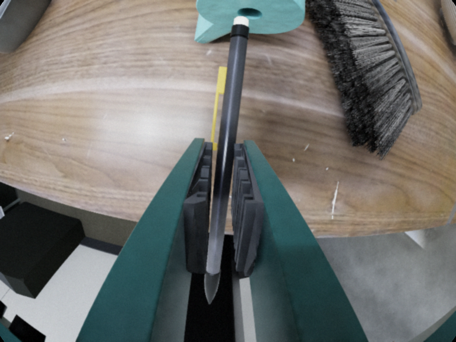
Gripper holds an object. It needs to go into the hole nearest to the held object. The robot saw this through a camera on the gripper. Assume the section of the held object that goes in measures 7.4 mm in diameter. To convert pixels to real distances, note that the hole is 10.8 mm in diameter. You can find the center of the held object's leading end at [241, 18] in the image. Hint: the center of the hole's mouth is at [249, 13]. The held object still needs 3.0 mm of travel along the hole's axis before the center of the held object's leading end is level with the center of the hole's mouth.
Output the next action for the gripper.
Swing the object's back end 3 degrees further from the camera, pivoting on its leading end. Shift the object 3.2 mm to the right. Then slide it straight in.

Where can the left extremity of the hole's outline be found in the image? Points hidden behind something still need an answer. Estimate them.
[237, 12]

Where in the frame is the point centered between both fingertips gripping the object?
[222, 167]

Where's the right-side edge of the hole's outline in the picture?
[262, 15]

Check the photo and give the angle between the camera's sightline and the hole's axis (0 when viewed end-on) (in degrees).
61

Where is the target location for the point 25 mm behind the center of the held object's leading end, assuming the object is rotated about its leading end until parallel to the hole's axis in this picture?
[234, 71]

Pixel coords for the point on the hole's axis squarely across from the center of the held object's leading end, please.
[249, 19]

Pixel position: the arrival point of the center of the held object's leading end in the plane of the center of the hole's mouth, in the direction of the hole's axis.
[242, 13]
